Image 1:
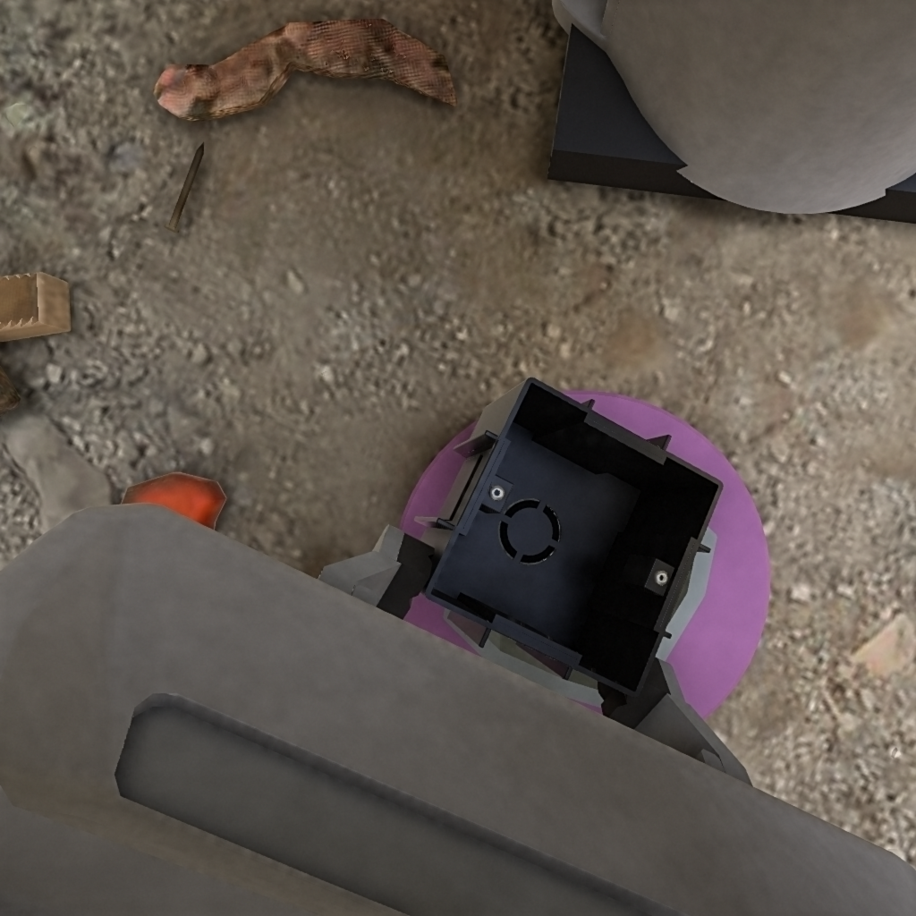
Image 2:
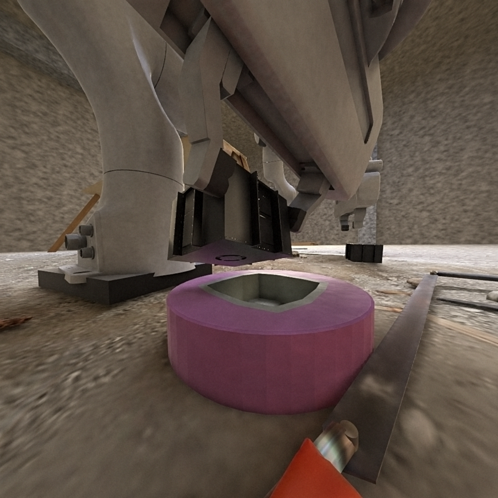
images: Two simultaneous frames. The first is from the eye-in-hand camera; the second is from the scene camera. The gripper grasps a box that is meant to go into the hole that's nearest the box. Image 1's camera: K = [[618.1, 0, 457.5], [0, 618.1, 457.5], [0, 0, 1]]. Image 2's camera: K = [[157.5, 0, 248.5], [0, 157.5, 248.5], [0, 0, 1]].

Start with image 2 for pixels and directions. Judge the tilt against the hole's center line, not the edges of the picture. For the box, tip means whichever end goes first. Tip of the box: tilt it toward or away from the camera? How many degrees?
Away, 16°
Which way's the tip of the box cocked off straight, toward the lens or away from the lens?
Toward
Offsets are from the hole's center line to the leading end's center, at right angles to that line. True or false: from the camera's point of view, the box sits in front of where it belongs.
True
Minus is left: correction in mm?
24.6 mm
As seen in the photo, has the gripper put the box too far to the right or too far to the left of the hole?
It has put it too far to the left.
